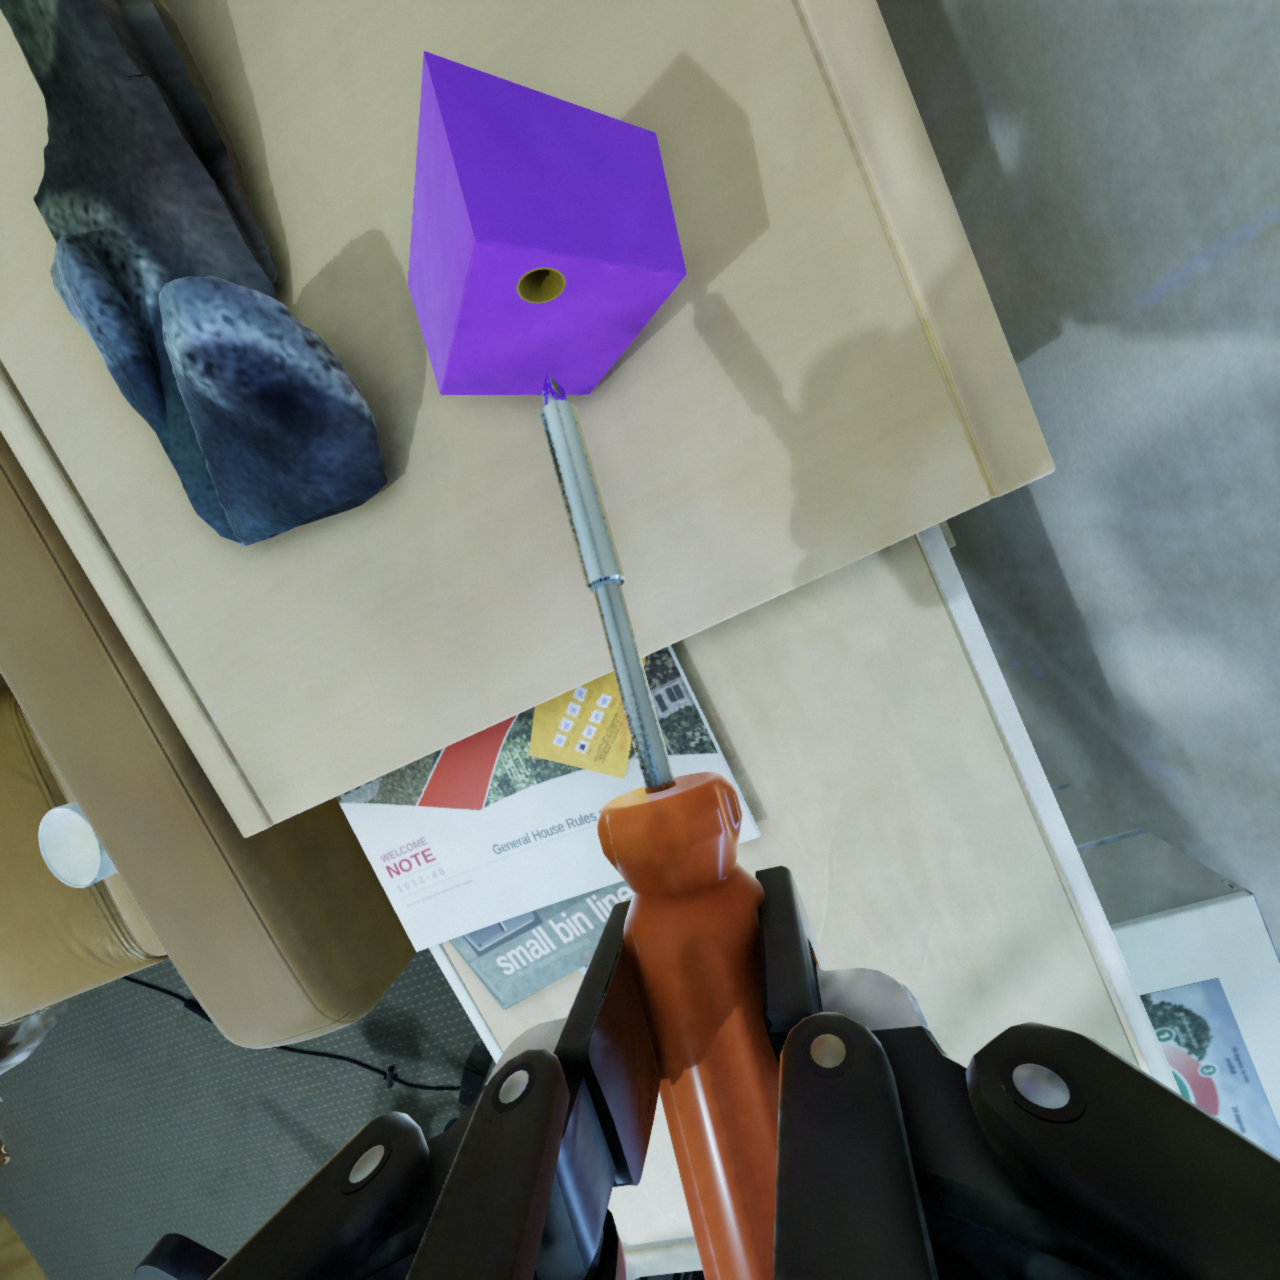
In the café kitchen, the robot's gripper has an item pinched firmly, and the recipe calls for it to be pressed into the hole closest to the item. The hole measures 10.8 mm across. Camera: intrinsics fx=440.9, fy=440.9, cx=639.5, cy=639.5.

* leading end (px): (547, 376)
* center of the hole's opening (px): (541, 286)
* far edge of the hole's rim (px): (544, 300)
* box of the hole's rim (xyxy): [519, 269, 563, 301]
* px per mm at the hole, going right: 4.2
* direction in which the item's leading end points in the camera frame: [-0.27, -0.94, 0.19]
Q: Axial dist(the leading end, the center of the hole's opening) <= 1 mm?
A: no
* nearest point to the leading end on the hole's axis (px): (561, 365)
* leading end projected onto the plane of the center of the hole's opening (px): (527, 299)
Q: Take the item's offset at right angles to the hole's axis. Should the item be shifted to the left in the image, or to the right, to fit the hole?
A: It should be shifted to the right.
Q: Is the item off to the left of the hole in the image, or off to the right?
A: It's off to the left.
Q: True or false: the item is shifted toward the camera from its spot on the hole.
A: False
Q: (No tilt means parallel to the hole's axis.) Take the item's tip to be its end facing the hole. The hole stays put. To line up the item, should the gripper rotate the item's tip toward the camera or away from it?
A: Rotate the tip 18° toward the camera.
